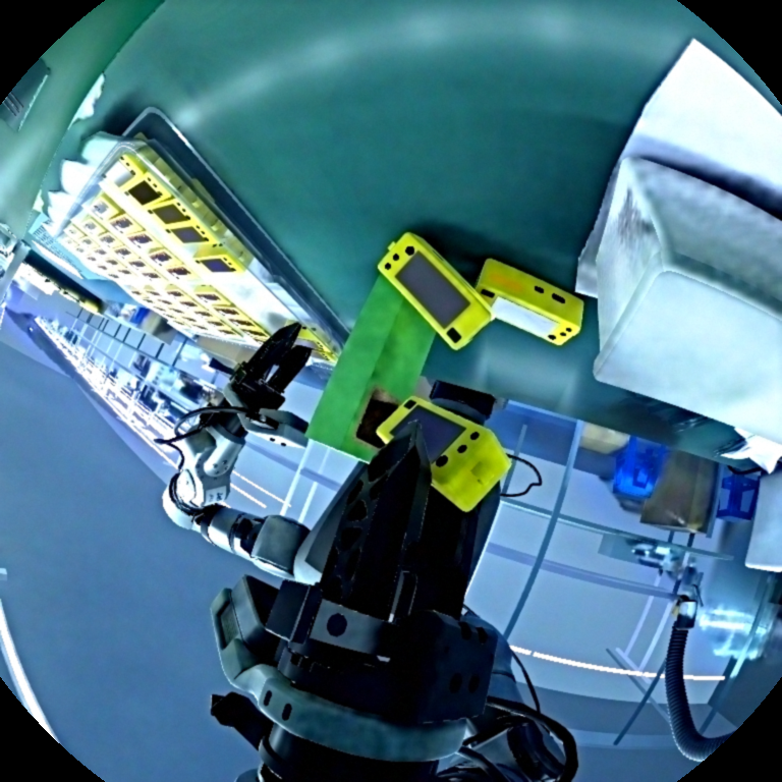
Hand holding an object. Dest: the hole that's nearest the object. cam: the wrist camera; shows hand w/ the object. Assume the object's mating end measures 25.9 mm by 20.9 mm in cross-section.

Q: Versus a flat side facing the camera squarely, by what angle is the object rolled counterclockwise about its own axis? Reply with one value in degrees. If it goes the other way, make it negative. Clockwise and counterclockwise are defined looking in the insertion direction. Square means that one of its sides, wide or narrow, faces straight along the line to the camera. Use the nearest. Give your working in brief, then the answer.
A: Across its leading end, its midline runs from (385, 443) to (422, 408)
Square to the camera, that would run from (390, 447) to (417, 404)
So it's rolled about 15° clockwise
Answer: -15

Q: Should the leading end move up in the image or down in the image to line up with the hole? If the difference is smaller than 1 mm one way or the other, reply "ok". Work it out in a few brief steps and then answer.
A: Leading end at (404, 425), hole at (378, 419)
Gap along the axis ≈ 23.1 mm
Pushed straight in, it lands at (372, 418)
Its miss has a component of 0.4 px up in the image
Scale that way ≈ 1.82 px/mm
Offset = 0.4 / 1.82 = 0.2 mm
Answer: ok

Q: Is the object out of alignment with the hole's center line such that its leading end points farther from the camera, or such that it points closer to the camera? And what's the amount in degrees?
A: 19 deg farther

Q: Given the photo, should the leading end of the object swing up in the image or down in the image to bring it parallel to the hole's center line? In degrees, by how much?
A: 10 deg down

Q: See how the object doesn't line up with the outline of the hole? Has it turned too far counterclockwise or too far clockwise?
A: clockwise

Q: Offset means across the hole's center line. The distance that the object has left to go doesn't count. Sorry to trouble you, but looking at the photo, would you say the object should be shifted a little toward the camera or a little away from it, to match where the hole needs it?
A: away
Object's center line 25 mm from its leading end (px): (429, 442)
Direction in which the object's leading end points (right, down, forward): [-0.41, -0.20, 0.89]
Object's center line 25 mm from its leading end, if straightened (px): (445, 435)
